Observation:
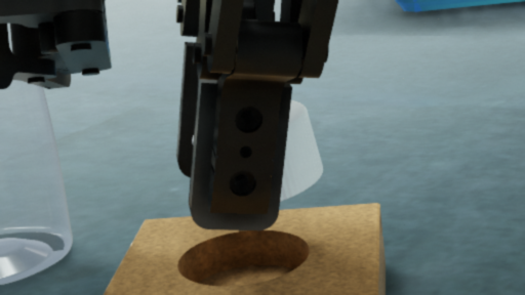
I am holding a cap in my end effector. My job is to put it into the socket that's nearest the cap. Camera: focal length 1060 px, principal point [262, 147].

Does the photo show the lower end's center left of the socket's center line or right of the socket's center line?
right

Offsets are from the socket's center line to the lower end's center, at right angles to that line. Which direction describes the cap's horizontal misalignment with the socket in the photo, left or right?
Right

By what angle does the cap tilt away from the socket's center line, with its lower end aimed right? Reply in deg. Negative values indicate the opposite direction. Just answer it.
8

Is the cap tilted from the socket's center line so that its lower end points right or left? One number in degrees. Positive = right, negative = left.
8

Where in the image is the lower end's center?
[266, 183]

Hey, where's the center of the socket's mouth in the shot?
[243, 256]

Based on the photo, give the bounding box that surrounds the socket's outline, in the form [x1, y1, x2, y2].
[177, 230, 309, 286]

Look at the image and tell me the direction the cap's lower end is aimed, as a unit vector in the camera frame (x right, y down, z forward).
[0.26, 0.91, 0.32]

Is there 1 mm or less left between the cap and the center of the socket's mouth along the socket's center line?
no

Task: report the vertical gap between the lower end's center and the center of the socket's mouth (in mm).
19.7

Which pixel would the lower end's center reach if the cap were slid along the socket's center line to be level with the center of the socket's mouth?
[274, 250]

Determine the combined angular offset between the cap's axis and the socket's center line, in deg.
8
